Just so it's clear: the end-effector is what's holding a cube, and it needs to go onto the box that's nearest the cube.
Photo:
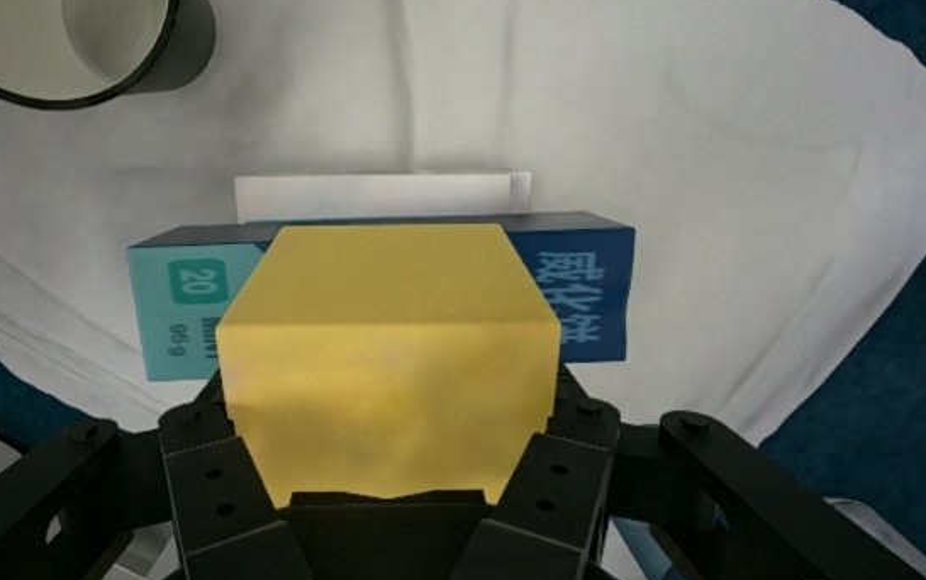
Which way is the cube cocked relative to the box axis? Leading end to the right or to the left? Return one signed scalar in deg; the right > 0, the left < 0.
+1
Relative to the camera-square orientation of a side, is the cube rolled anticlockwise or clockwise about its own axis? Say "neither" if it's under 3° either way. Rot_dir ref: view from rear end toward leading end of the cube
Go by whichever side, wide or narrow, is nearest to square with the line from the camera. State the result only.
neither
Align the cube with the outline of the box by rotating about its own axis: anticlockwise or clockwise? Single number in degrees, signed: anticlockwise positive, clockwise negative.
+1
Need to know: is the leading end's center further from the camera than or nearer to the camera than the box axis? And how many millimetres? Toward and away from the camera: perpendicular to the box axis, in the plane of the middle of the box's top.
0.4 mm nearer
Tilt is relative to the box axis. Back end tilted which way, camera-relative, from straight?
Away from the camera.
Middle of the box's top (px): [385, 307]
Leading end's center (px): [392, 321]
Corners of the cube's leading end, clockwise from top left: [281, 224], [499, 222], [488, 405], [298, 408]
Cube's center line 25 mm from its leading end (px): [391, 359]
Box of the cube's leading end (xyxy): [281, 222, 499, 408]
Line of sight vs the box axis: 18°
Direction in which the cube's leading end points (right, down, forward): [-0.01, -0.37, 0.93]
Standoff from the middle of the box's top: 17.9 mm
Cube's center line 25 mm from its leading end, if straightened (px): [393, 349]
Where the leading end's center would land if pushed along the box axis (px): [391, 306]
